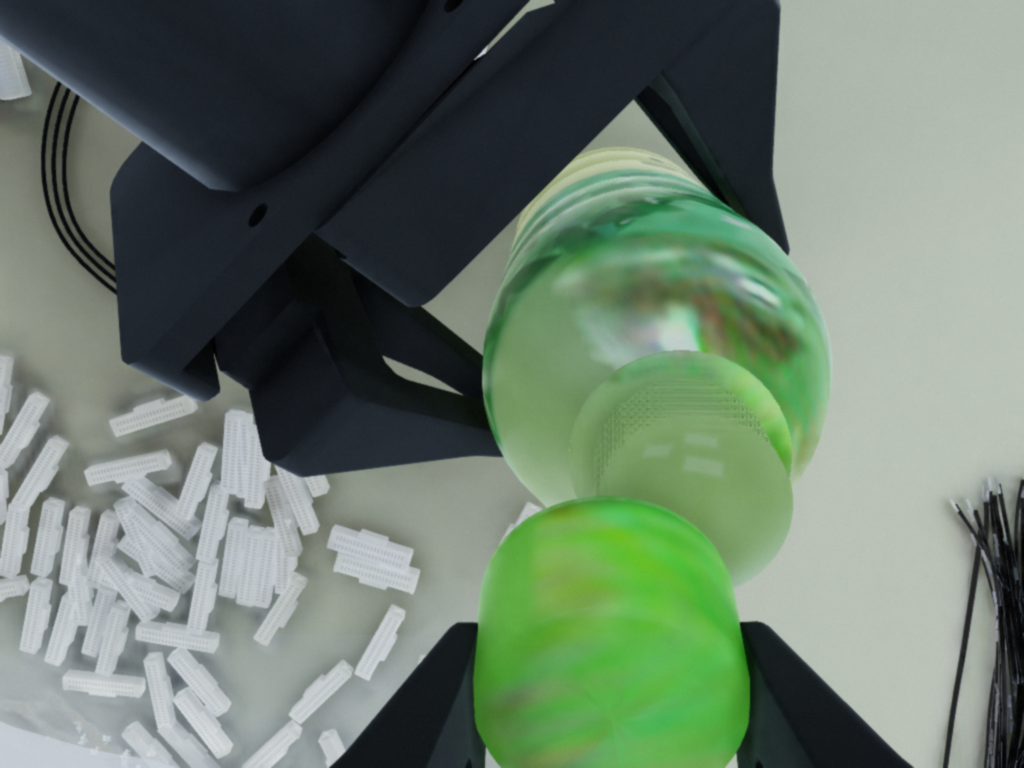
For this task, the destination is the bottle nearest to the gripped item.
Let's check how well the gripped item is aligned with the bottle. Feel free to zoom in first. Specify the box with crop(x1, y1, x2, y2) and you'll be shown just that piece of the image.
crop(350, 198, 920, 768)
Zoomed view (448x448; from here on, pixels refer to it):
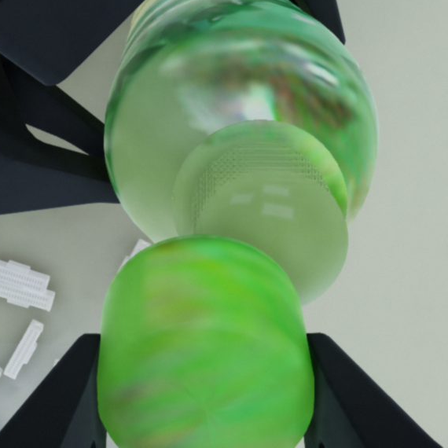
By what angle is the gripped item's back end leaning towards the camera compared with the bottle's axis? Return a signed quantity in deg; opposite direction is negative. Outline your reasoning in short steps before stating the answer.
If it were straight, the gripped item would be seen about 28° from end-on
It's seen about 40° from end-on
Its back end leans 40 - 28 = 12° away from the camera, so its leading end points towards the camera
Final answer: -12
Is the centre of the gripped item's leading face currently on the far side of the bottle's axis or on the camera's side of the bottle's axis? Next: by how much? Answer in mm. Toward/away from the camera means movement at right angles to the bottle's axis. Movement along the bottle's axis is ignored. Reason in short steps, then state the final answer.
Leading end at (200, 314), bottle at (270, 244)
Gap along the axis ≈ 7.2 mm
Pushed straight on, it lands at (199, 293)
Its miss has a component of 37.9 px away from the camera
Scale that way ≈ 5.75 px/mm
Offset = 37.9 / 5.75 = 6.6 mm
Final answer: far side, 6.6 mm
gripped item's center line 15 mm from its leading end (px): (203, 386)
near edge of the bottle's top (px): (259, 171)
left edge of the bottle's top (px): (194, 255)
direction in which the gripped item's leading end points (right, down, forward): [0.05, -0.46, 0.88]
